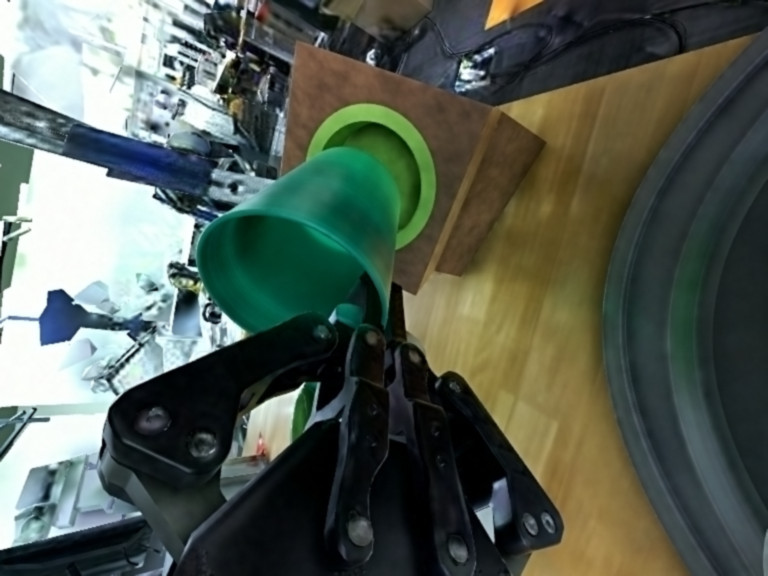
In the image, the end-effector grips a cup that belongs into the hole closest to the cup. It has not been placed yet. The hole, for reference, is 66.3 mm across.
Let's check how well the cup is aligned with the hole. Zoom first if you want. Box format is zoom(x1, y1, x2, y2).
zoom(100, 30, 480, 410)
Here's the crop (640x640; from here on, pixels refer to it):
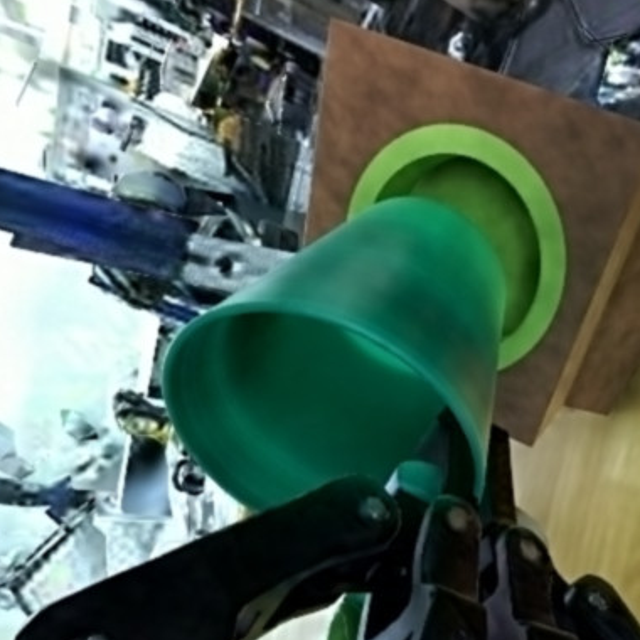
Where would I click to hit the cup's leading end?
[423, 280]
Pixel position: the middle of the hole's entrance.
[447, 261]
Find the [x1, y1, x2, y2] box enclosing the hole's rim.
[364, 153, 540, 355]
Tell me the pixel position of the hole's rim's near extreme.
[536, 231]
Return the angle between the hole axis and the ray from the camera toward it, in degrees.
26.9
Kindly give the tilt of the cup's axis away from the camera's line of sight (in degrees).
32.7
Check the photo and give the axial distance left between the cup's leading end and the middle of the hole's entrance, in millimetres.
10.8
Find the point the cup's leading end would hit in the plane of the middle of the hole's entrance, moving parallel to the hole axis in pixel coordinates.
[438, 275]
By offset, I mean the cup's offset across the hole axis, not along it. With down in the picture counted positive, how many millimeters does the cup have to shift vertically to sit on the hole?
-3.4 mm
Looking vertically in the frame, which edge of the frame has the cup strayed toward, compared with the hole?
The bottom edge
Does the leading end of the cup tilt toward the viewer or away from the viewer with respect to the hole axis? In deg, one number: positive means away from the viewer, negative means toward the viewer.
3.4
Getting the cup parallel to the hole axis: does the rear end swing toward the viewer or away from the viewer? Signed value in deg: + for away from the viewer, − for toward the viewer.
3.4
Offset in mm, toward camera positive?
-5.1 mm
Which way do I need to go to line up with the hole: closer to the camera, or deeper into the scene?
Closer to the camera.
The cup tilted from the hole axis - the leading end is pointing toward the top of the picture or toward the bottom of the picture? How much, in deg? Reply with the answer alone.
19.6° up
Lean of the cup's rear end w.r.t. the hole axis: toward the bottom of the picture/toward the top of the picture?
down
